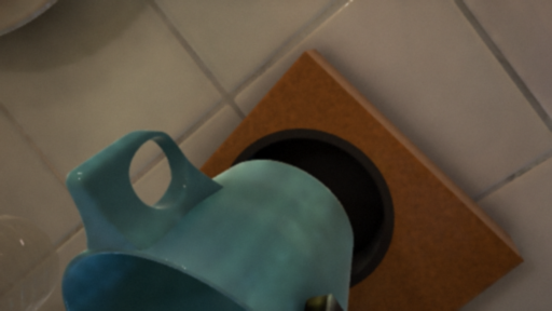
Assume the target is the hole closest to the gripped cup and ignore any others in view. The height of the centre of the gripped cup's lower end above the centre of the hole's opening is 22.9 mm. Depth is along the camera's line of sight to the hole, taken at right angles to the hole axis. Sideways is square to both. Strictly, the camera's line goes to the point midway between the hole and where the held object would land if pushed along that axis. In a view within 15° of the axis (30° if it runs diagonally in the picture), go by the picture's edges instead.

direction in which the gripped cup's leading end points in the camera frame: [0.41, -0.53, 0.74]
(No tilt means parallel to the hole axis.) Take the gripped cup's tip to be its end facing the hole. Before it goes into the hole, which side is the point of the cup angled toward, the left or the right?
It's angled toward the right.
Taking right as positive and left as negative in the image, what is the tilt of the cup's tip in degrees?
2°
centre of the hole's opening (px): [303, 215]
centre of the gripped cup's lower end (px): [283, 219]
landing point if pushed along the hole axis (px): [294, 201]
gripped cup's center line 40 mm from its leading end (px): [237, 290]
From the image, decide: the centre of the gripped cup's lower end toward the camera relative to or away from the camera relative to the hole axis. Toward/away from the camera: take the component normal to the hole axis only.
toward
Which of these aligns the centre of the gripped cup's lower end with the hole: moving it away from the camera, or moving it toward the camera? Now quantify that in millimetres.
away, 4 mm
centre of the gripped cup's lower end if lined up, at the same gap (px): [293, 235]
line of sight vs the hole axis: 23 degrees
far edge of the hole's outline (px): [269, 276]
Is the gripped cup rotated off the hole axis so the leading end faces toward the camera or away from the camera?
toward
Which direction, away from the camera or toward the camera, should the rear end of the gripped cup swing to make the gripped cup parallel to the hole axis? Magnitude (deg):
toward, 23 degrees
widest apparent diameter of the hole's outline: 160 px
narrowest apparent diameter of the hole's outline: 146 px
